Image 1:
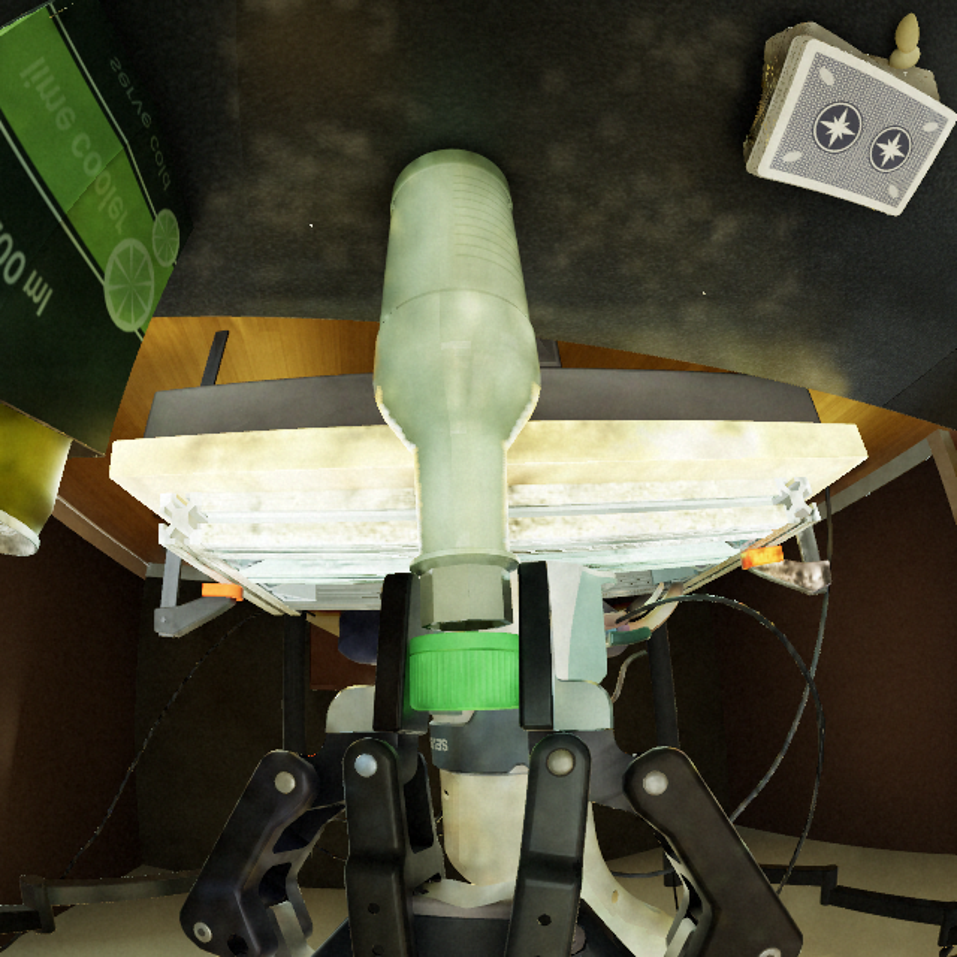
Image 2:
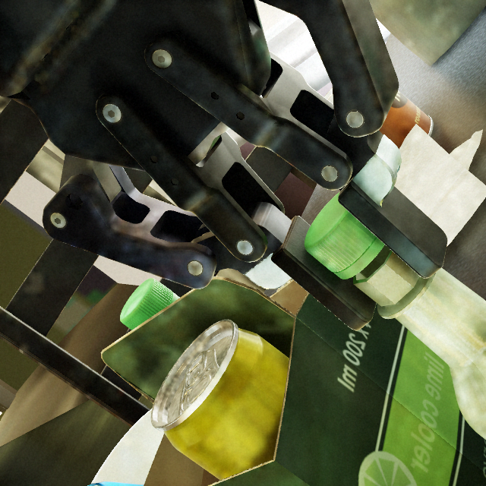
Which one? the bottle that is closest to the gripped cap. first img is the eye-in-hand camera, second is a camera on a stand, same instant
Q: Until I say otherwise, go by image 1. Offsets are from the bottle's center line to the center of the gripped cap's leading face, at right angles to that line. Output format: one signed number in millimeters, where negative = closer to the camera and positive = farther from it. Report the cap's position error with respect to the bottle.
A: -2.0
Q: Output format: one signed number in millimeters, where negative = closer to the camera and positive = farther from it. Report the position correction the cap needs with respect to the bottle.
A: 2.0
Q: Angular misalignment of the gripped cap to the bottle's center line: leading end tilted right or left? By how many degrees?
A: 2° right
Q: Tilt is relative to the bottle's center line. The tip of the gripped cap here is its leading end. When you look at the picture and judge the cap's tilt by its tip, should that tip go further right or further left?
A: The tip should go further left.
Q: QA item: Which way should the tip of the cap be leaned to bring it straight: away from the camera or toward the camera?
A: The tip should be leaned 2° toward the camera.
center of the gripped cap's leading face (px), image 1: (468, 640)
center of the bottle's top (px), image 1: (467, 625)
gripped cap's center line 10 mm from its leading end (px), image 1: (469, 684)
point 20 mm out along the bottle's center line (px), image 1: (472, 712)
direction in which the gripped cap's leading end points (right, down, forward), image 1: [-0.03, -0.89, 0.45]
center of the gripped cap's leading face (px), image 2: (367, 246)
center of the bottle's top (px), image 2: (374, 257)
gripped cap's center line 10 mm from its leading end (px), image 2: (343, 226)
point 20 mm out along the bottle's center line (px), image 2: (327, 219)
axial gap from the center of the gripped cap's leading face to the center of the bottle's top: 3.6 mm
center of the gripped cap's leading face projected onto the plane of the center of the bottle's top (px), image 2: (375, 253)
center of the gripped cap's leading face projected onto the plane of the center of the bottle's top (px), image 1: (467, 624)
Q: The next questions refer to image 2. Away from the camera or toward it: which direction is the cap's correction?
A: Toward the camera.
